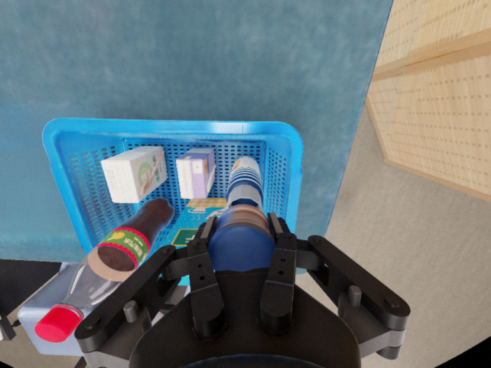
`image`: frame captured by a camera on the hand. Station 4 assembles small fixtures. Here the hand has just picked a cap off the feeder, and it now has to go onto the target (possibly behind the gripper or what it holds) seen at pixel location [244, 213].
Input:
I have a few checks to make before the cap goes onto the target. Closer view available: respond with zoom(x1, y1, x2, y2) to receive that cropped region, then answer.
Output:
zoom(170, 190, 300, 320)
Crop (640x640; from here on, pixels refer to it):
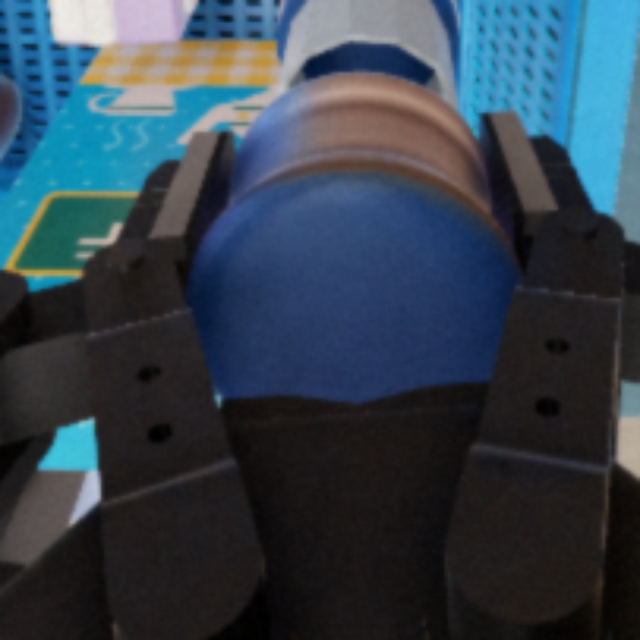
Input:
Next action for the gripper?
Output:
Tilt the cap's tail end 5° farther from the camera, pivoting on its leading end. Shift the cap 5 mm farther from the camera. Then push it straight on.
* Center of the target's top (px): (366, 117)
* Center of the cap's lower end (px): (360, 189)
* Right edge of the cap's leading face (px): (488, 194)
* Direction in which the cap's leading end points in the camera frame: [0.01, -0.29, 0.96]
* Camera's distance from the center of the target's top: 20.1 cm
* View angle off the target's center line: 31°
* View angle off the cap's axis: 30°
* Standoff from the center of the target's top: 34 mm
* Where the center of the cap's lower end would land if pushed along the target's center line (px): (363, 98)
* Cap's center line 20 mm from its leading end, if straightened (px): (357, 262)
